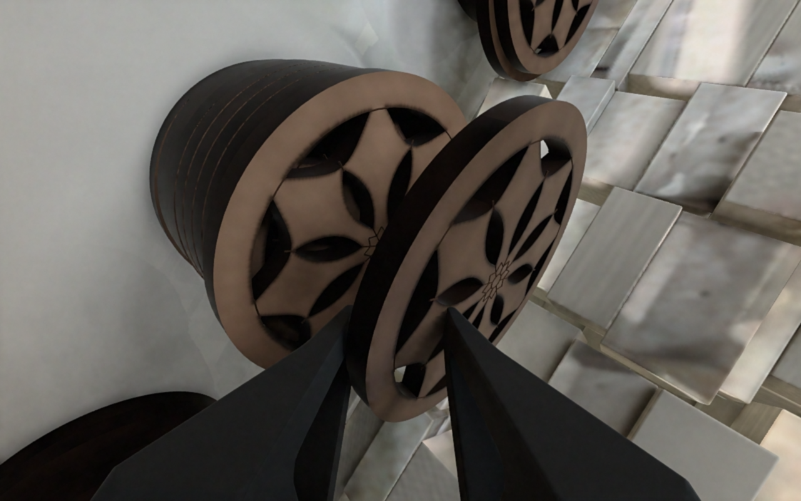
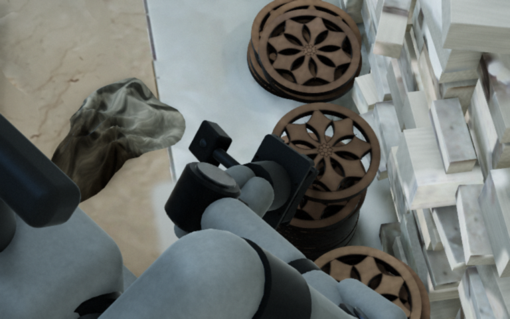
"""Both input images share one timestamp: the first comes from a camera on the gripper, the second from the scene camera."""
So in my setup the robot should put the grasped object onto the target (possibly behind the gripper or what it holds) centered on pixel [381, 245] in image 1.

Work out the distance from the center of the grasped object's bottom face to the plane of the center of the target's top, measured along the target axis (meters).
0.036 m
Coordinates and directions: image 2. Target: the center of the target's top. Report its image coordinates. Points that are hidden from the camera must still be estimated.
(308, 179)
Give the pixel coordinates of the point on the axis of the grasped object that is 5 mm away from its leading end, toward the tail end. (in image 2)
(324, 152)
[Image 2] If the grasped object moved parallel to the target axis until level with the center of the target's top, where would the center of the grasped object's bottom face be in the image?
(320, 168)
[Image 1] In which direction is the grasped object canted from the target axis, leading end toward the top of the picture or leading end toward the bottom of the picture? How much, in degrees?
Up, 1°
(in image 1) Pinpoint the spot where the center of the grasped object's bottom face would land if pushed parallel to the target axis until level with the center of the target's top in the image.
(416, 235)
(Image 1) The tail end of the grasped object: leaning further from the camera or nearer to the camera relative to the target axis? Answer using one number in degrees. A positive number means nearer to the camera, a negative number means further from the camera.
-1
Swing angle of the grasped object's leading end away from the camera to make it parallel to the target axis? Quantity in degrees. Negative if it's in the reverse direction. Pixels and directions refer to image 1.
1
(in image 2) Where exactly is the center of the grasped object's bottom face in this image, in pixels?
(324, 154)
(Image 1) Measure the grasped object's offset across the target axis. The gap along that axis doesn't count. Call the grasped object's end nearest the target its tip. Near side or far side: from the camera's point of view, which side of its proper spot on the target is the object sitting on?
Far side
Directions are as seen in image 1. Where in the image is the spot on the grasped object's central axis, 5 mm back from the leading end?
(486, 275)
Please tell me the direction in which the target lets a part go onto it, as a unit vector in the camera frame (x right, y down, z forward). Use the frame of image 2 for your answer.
[-0.07, 0.51, 0.86]
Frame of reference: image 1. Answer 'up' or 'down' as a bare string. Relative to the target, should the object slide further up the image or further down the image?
down
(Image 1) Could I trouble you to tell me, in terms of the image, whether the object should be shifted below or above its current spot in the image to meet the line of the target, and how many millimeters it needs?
Below, 12 mm
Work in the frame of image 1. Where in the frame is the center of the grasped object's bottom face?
(476, 269)
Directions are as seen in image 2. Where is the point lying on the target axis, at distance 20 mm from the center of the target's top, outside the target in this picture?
(309, 171)
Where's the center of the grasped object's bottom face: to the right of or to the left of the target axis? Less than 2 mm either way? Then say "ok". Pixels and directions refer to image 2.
Right
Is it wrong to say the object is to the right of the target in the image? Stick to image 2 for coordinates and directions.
No
